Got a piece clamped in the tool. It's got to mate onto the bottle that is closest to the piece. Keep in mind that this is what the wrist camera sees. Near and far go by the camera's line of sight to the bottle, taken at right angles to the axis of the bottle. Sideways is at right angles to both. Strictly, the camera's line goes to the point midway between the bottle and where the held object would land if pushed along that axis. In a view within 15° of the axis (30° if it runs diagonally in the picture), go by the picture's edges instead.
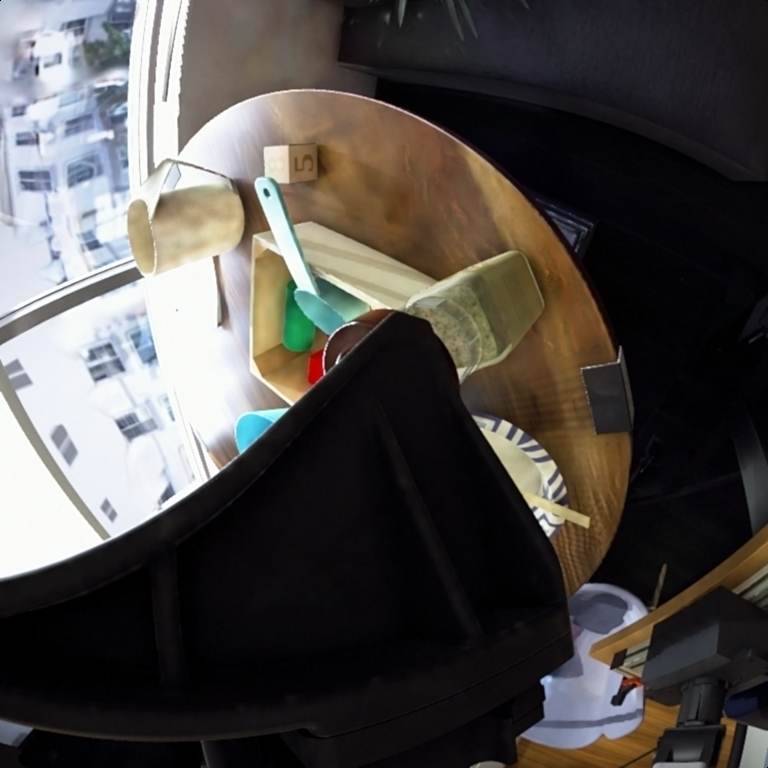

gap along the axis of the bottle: 34 mm
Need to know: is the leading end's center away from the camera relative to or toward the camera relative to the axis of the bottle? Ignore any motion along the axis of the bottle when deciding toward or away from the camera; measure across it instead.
toward
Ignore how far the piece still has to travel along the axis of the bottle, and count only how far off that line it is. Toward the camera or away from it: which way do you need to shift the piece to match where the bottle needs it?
Away
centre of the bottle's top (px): (428, 348)
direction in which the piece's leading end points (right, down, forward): [0.58, -0.45, 0.68]
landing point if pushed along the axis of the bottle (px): (444, 337)
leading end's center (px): (397, 374)
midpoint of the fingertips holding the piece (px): (366, 360)
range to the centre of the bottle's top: 15.3 cm
